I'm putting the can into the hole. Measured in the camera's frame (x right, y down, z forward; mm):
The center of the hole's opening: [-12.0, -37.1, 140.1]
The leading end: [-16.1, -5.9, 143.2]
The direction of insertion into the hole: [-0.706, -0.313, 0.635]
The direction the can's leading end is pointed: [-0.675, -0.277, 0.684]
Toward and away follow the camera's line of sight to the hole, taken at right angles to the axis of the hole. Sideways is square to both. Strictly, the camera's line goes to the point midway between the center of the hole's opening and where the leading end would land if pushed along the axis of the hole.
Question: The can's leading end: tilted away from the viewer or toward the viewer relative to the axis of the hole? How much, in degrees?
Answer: 3.5° away

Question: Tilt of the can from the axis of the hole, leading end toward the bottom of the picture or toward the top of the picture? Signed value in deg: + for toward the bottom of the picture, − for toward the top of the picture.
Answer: 1.7

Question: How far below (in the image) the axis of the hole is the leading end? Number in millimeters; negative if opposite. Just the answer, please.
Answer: 31.0
